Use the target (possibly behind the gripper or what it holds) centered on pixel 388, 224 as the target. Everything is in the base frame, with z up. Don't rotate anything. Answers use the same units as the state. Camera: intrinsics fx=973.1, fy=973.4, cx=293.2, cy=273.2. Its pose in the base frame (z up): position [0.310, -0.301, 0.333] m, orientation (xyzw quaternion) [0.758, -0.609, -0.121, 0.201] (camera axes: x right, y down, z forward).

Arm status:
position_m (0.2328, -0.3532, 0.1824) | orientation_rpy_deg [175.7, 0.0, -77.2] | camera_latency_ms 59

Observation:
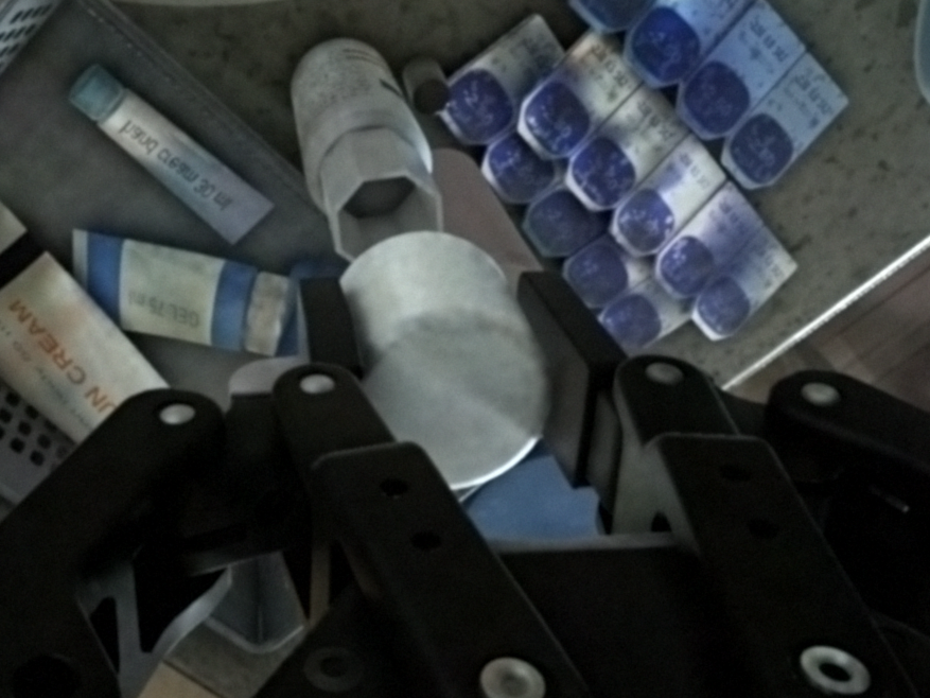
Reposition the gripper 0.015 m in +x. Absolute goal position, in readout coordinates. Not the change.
(0.2478, -0.3532, 0.1824)
